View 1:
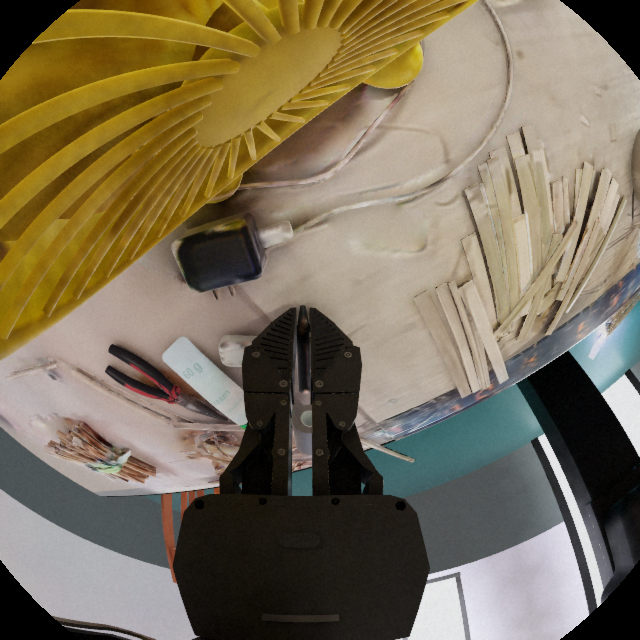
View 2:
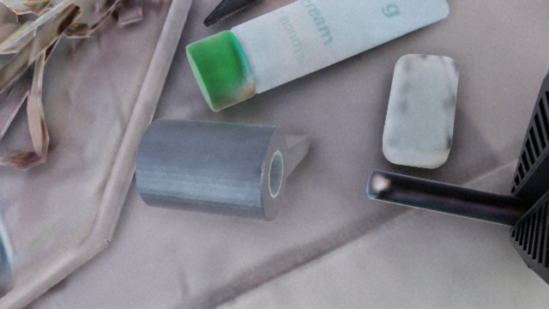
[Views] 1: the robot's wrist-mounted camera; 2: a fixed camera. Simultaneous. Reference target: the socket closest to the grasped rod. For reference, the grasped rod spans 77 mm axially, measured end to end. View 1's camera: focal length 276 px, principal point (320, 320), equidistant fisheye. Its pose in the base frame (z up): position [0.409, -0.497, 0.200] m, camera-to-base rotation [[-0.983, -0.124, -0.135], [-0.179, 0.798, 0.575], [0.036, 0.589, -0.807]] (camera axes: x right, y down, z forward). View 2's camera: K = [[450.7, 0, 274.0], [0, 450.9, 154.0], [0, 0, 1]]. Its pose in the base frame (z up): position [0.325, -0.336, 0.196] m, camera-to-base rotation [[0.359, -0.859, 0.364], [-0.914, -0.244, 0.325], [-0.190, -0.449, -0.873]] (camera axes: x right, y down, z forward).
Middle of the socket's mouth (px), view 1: (309, 418)
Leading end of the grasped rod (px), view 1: (304, 390)
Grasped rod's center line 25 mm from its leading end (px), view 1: (303, 366)
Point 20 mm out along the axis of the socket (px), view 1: (309, 405)
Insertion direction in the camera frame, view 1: [0.00, 0.81, 0.59]
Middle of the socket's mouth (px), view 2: (276, 174)
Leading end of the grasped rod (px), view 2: (369, 183)
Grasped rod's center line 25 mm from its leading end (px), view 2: (443, 197)
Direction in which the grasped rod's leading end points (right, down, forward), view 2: [-0.98, -0.19, 0.09]
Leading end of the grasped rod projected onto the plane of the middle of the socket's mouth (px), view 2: (282, 174)
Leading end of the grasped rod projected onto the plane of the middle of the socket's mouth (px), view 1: (305, 411)
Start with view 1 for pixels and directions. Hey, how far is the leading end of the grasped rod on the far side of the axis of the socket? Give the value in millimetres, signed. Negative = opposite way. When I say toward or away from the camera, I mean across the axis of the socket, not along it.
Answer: 8.6
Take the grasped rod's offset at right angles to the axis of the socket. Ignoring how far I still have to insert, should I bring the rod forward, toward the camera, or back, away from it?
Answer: I should bring it forward.
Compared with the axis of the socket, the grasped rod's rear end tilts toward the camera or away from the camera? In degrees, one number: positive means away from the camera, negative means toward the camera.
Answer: 11.0
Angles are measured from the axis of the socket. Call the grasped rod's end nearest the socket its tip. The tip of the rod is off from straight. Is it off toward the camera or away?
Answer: toward
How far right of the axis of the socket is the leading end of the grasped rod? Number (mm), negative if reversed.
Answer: -3.2
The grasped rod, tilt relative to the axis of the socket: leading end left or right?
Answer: Left
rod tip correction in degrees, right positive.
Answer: 1.8
